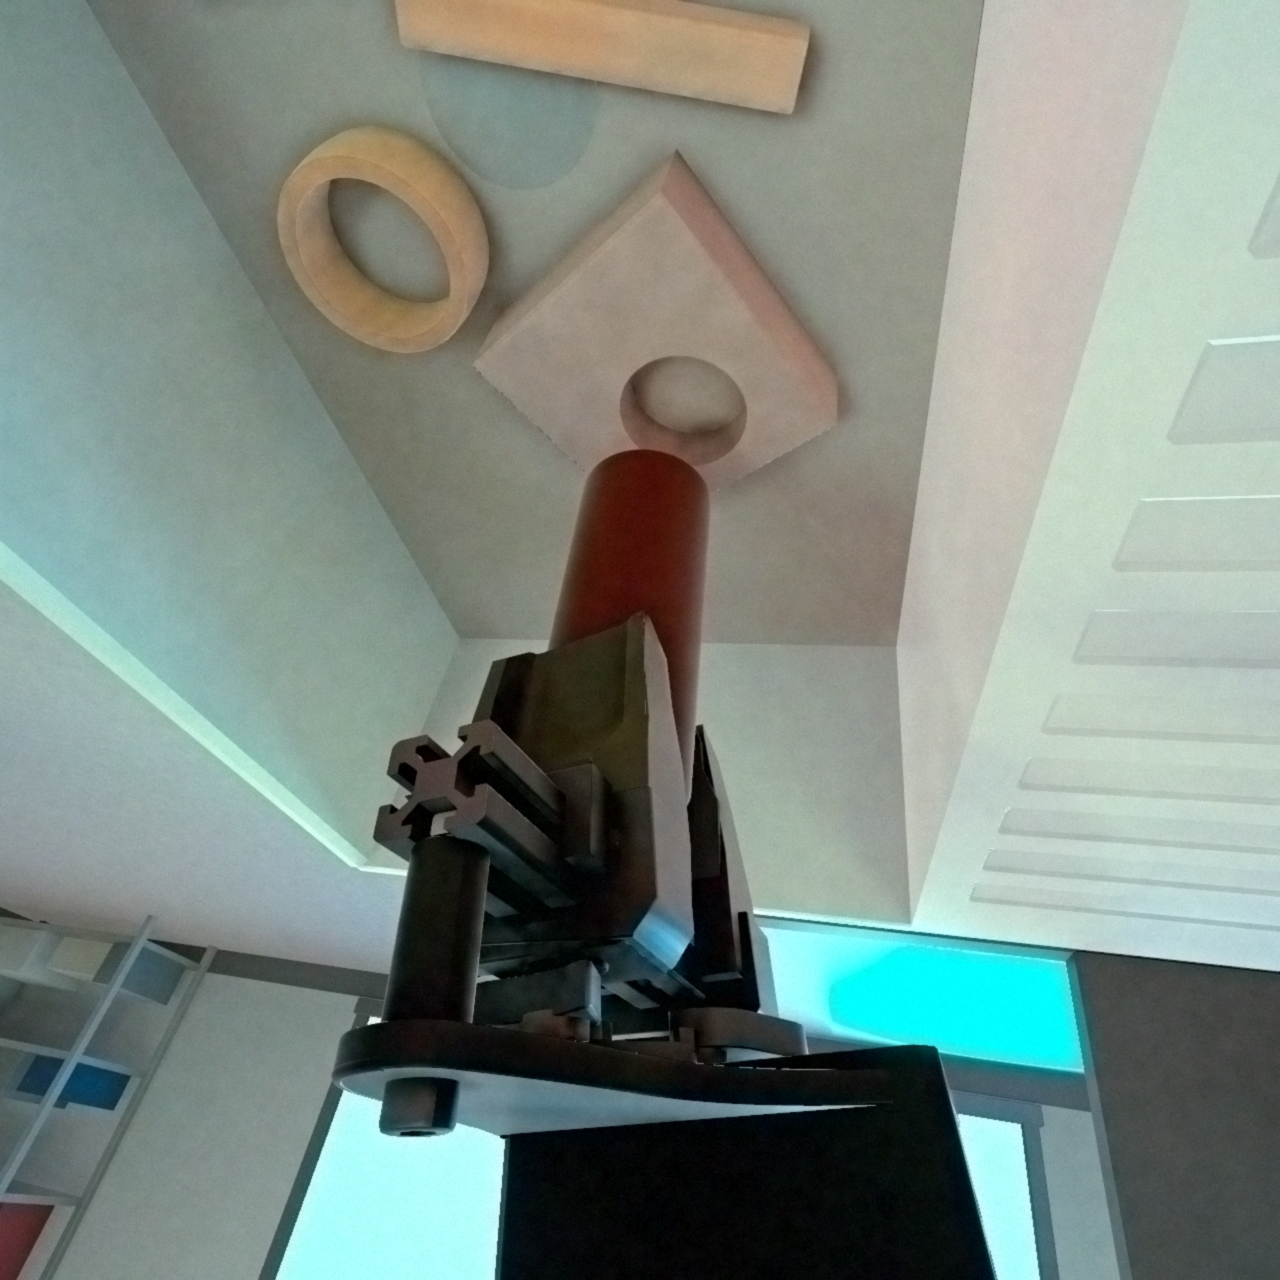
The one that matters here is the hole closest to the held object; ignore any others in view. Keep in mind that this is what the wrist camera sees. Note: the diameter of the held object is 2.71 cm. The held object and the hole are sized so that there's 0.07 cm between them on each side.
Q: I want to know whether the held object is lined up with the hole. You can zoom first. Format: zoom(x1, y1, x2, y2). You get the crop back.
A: zoom(540, 240, 950, 650)
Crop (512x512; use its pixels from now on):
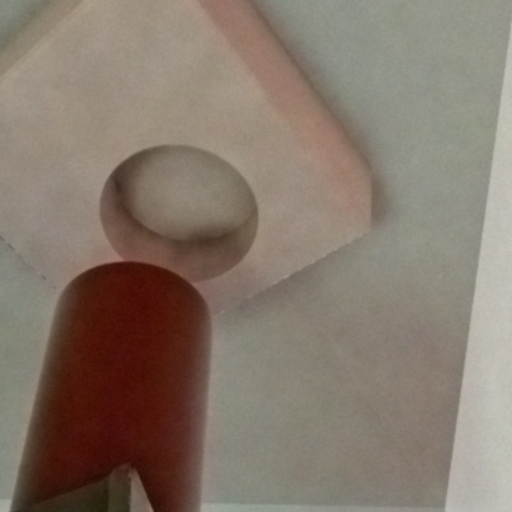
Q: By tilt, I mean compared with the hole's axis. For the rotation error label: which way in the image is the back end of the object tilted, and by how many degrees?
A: Right, 4°
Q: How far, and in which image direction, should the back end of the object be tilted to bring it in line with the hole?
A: 4° to the left
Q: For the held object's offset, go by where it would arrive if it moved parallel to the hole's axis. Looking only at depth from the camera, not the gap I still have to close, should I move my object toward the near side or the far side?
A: Toward the near side.
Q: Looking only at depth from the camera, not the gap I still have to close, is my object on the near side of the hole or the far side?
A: It's on the far side.
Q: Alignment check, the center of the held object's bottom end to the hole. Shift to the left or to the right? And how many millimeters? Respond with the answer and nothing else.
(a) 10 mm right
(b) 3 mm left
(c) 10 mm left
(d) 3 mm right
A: d
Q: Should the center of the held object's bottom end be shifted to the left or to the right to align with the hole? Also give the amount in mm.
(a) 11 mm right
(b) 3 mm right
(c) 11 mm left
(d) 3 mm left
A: b
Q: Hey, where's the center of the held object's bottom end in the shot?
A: [133, 323]
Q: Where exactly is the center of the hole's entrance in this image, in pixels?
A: [178, 218]
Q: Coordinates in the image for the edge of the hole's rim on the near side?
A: [195, 147]
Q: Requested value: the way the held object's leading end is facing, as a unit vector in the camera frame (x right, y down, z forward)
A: [0.11, -0.80, 0.59]
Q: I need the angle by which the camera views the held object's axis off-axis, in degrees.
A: 43 degrees
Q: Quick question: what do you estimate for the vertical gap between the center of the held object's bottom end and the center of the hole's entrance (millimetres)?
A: 22 mm
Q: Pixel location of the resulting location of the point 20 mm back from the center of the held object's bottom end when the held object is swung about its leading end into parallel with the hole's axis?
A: [112, 408]
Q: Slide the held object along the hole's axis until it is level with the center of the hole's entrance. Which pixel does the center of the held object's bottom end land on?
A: [153, 244]
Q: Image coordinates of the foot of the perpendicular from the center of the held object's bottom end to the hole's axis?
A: [159, 298]
